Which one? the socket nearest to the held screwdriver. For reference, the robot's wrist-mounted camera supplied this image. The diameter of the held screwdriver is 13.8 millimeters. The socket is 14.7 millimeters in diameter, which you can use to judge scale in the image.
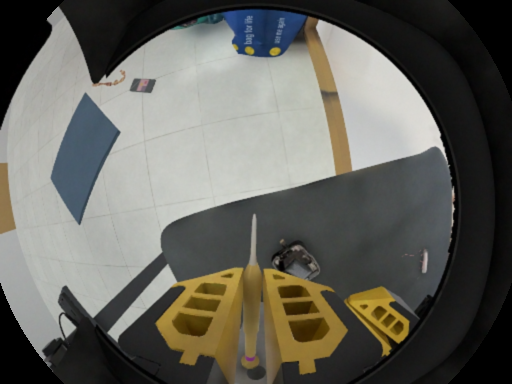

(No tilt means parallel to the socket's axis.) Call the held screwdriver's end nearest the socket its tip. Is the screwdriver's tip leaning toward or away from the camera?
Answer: It's leaning away from the camera.
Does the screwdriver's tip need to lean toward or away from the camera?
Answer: It needs to lean toward the camera.
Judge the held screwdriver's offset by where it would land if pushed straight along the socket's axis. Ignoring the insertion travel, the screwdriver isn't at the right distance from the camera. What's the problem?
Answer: It's too far from the camera.
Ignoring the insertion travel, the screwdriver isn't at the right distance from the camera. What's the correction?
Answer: Bring it closer to the camera.
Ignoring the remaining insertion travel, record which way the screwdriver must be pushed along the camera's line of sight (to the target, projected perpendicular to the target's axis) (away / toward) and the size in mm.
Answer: Toward, 10 mm
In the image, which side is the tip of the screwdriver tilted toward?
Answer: Left
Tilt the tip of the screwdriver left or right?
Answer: Right
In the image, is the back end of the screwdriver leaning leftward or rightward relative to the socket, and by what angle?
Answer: Rightward, 8°
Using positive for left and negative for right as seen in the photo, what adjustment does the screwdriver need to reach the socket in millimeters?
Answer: -2 mm
